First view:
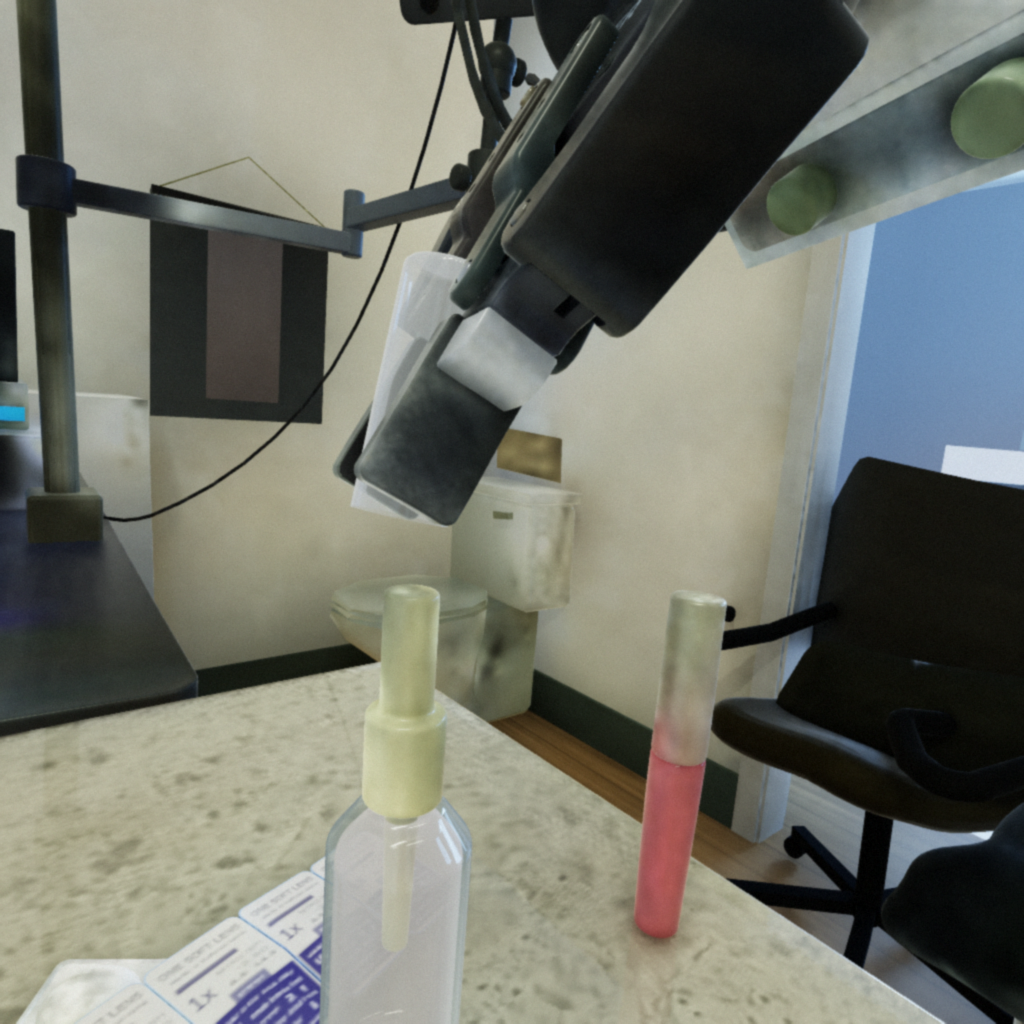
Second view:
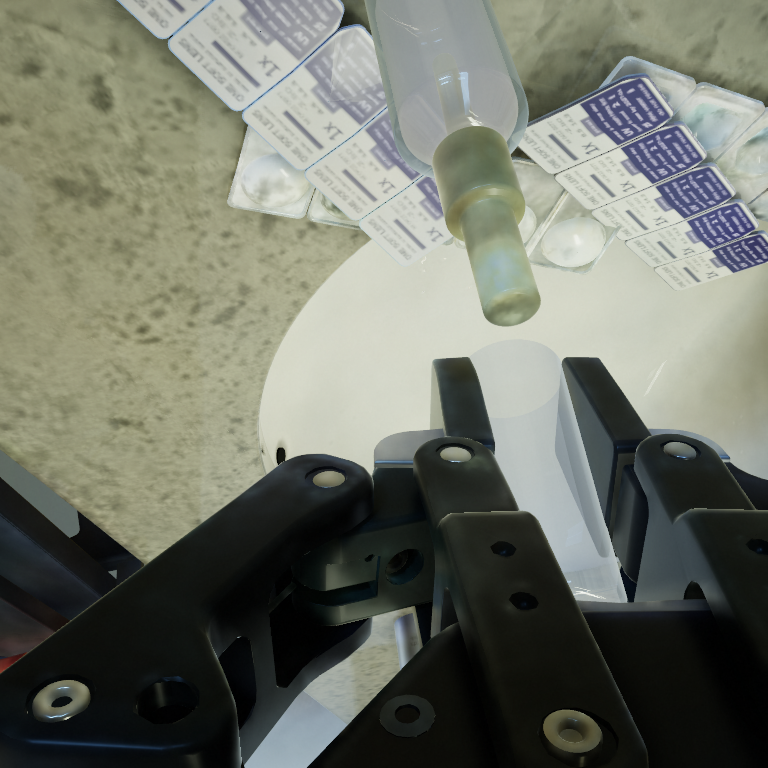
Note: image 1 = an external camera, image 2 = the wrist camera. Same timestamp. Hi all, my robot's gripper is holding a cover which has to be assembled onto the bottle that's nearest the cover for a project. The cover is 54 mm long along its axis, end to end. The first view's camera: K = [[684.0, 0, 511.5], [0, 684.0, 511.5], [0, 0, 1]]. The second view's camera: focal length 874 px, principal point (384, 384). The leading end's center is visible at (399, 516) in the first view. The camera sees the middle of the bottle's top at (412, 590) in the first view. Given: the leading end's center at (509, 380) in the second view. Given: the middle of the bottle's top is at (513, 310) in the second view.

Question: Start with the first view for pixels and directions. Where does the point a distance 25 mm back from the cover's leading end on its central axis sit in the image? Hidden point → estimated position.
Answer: (424, 402)
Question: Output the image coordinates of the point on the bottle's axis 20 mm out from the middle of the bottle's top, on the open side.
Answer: (417, 498)
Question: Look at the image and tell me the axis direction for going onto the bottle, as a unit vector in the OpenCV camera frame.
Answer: [-0.08, 0.99, 0.15]
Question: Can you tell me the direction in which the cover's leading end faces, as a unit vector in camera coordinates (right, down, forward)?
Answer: [-0.22, 0.98, 0.01]
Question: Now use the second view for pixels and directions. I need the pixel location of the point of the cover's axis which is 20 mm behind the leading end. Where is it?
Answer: (526, 455)
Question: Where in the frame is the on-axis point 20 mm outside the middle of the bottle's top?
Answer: (534, 388)
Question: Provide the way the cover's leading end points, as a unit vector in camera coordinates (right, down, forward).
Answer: [-0.05, -0.68, 0.73]
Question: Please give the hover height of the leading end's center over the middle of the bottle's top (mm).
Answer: 15.5
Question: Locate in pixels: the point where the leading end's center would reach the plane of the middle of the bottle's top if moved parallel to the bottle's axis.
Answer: (493, 320)
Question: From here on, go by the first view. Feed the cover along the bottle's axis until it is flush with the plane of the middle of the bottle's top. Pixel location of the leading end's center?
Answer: (395, 586)
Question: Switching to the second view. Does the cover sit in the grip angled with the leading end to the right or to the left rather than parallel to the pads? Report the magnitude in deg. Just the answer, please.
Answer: 1 degree left
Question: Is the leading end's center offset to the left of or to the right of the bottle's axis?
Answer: Left
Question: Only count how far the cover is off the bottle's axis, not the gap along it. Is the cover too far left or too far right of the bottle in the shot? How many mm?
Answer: Left, 4.4 mm
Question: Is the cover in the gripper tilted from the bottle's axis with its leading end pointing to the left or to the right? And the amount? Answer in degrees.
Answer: 1 degree right
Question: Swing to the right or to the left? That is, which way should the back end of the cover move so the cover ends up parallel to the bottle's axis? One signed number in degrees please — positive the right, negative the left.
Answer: +1
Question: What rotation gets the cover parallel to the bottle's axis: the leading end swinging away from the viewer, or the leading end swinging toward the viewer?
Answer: Toward
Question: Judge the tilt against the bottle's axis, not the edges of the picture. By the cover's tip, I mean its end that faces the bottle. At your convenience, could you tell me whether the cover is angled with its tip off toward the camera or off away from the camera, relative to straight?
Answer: Away
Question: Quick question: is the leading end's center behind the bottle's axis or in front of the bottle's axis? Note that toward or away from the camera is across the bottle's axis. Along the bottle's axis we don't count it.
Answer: Behind
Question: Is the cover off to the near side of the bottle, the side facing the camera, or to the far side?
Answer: far
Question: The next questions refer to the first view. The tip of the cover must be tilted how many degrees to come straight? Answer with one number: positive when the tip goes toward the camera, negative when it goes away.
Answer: -7°
